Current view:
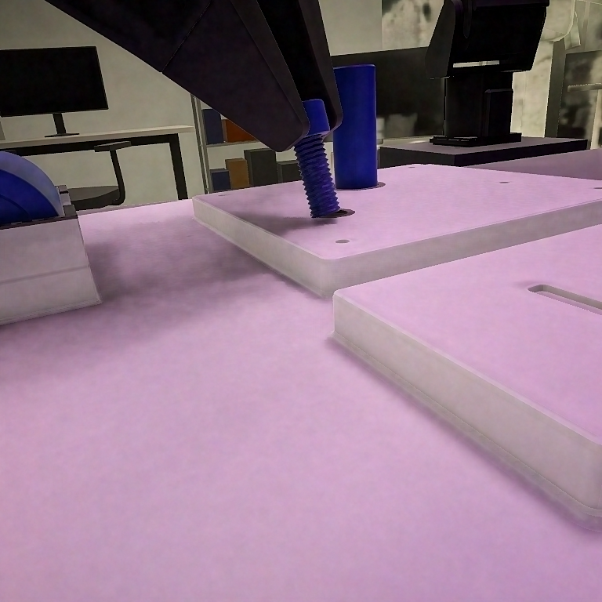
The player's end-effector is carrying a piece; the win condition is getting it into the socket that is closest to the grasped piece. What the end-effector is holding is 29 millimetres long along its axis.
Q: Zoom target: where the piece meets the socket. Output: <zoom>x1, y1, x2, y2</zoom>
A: <zoom>270, 110, 400, 240</zoom>
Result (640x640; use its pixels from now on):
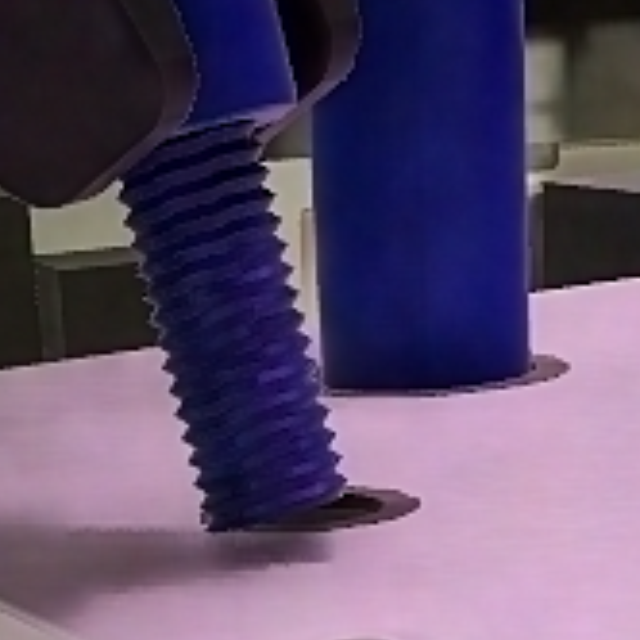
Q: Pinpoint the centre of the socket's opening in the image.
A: (309, 508)
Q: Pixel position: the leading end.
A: (279, 514)
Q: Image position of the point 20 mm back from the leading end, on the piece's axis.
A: (187, 148)
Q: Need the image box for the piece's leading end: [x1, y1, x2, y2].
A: [206, 494, 352, 534]
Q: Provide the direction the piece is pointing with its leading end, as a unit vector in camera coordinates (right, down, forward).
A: [0.26, 0.94, 0.22]
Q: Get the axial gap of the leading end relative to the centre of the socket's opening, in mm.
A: 1.8 mm
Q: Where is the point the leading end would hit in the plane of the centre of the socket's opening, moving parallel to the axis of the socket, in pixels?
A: (280, 546)
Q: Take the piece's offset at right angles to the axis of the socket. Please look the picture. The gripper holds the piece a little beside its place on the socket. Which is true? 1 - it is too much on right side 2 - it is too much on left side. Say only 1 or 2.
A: 2
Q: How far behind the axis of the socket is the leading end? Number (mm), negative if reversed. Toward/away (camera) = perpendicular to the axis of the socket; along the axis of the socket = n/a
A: -9.8
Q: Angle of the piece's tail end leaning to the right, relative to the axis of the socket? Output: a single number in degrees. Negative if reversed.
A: -11
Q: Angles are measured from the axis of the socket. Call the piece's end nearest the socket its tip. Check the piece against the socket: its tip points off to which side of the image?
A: Right
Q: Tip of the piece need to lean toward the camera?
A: No
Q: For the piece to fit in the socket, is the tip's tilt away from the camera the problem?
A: No
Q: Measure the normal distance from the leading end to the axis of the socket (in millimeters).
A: 9.9 mm
